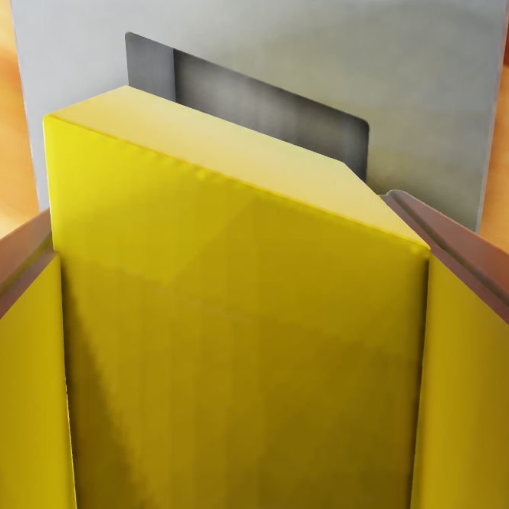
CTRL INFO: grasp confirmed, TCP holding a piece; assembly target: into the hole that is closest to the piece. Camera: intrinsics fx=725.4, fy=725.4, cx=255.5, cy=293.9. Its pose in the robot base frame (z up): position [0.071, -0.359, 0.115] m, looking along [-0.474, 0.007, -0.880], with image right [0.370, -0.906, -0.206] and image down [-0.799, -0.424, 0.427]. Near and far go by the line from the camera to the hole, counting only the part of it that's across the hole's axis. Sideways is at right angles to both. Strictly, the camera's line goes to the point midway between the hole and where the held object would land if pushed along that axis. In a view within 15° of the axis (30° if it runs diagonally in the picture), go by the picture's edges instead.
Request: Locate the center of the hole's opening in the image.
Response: (247, 235)
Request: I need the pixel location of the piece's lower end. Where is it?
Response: (237, 278)
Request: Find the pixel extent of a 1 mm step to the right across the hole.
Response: 7.4
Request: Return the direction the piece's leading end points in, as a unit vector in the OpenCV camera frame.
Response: [-0.04, -0.32, 0.95]
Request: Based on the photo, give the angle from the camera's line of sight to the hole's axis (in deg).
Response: 25
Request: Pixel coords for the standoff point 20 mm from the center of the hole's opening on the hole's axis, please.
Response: (208, 299)
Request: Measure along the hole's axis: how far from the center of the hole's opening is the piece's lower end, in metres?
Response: 0.006 m
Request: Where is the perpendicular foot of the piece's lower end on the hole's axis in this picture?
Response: (236, 253)
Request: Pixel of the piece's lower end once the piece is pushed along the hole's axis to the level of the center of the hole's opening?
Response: (248, 258)
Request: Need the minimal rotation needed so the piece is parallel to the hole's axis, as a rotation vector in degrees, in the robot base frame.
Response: [-10, -12, 0]
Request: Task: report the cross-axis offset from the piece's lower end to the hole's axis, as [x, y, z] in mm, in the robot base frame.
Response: [3.2, 1.3, 0.0]
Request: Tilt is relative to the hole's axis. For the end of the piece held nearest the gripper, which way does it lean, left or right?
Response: right
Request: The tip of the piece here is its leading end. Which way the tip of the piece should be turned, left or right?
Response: It should be turned to the right.
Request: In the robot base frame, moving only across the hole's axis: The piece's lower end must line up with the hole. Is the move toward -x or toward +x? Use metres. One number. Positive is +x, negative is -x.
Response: 0.003
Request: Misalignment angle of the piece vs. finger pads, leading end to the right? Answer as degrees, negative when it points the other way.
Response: 0
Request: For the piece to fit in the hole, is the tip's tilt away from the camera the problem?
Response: Yes
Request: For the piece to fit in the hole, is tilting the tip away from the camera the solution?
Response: No
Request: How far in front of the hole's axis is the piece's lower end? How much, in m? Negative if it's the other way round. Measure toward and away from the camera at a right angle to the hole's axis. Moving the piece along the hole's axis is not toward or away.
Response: -0.003
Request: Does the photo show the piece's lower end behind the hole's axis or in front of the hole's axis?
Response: Behind
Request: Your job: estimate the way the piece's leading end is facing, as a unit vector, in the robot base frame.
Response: [-0.21, 0.18, -0.96]
